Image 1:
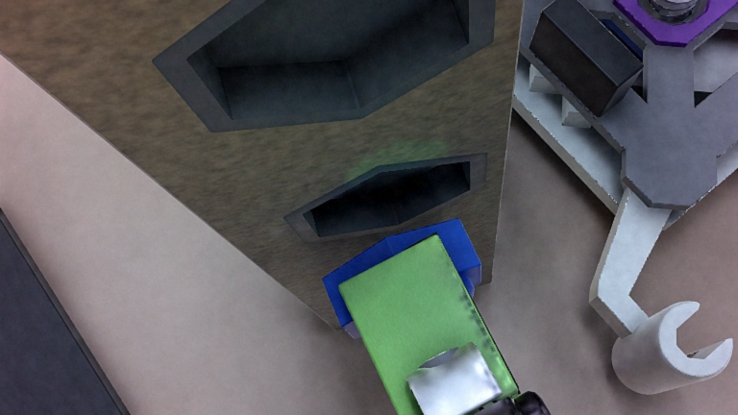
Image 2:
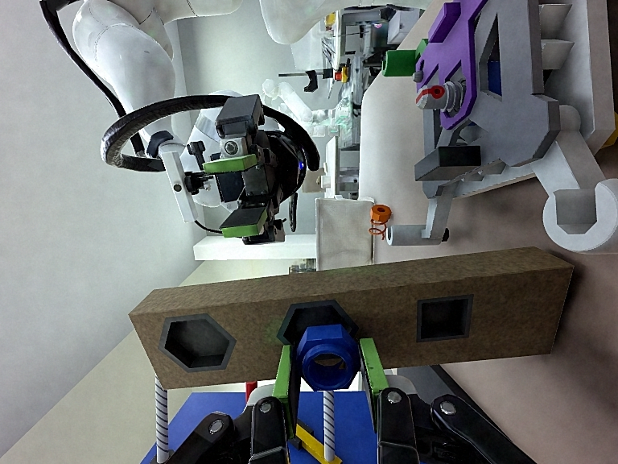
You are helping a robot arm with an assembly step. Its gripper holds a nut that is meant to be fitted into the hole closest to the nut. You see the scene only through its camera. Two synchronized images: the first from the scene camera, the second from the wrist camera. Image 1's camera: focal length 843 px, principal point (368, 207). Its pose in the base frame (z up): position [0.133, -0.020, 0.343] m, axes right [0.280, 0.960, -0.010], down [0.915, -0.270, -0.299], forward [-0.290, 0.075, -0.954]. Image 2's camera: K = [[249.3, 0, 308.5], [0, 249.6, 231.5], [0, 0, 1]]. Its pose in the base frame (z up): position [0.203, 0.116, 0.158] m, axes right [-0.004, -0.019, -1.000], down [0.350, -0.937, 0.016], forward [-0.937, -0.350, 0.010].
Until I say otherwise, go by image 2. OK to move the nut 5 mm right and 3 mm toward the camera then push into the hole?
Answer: Not yet. That move goes the wrong way. Tilt the nut's tail end 6.7° away from the camera, pivoting on its leading end. Move the nut 5 mm left and 3 mm toward the camera. Then guide it straight in.
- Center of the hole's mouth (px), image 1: (390, 201)
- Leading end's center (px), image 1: (394, 257)
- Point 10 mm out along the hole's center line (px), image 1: (402, 241)
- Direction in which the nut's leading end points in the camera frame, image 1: [-0.39, -0.87, 0.31]
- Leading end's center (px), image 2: (327, 350)
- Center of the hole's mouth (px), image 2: (317, 332)
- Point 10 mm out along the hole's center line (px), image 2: (317, 344)
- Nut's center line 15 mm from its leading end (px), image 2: (328, 369)
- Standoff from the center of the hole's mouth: 12 mm
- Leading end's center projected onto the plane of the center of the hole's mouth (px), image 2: (325, 335)
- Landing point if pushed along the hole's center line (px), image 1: (379, 211)
